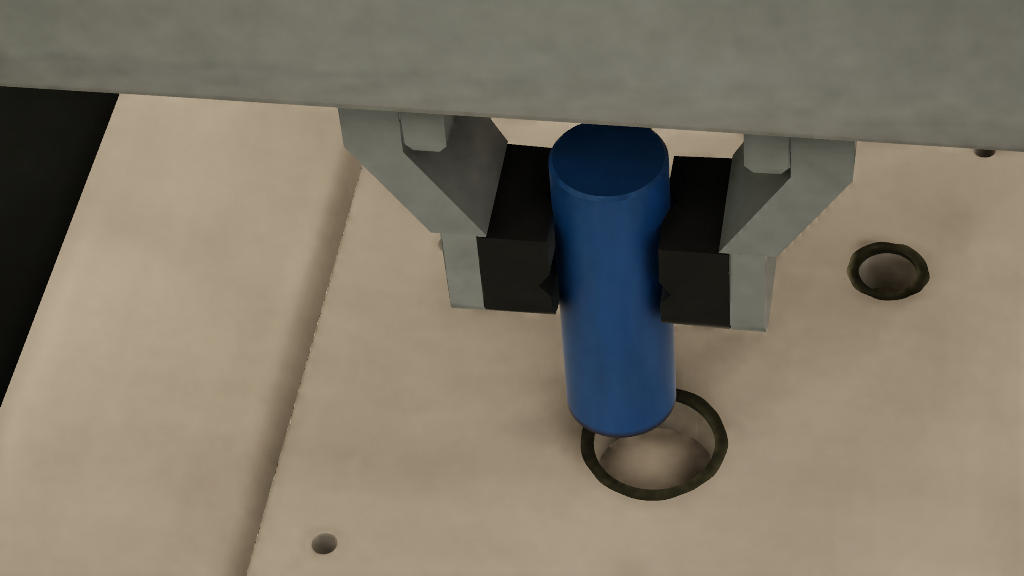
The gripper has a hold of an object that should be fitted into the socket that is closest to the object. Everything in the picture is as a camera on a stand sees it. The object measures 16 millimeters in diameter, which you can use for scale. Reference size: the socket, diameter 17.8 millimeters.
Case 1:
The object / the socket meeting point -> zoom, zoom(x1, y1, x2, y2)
zoom(450, 80, 920, 550)
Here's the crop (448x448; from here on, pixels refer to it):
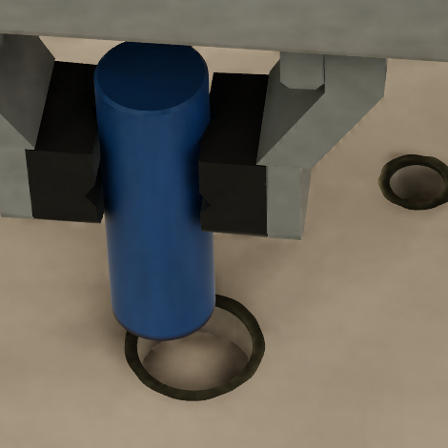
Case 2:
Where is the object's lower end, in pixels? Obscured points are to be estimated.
x=163, y=303
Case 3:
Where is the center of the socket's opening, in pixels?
x=194, y=344
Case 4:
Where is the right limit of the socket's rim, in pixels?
x=252, y=342
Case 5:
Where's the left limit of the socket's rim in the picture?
x=136, y=347
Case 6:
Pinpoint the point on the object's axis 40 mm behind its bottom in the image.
x=153, y=118
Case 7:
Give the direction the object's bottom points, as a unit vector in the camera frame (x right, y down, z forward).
[0.06, 0.68, 0.73]
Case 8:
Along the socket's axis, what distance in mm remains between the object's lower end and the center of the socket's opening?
8 mm
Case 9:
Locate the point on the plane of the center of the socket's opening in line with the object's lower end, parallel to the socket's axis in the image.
x=165, y=335
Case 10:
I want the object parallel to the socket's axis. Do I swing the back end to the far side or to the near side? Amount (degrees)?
Near side, 1°
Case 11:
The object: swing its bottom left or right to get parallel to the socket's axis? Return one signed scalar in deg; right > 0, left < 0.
0
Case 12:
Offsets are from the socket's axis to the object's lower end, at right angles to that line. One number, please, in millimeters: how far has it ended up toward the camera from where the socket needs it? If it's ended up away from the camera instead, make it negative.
-2 mm
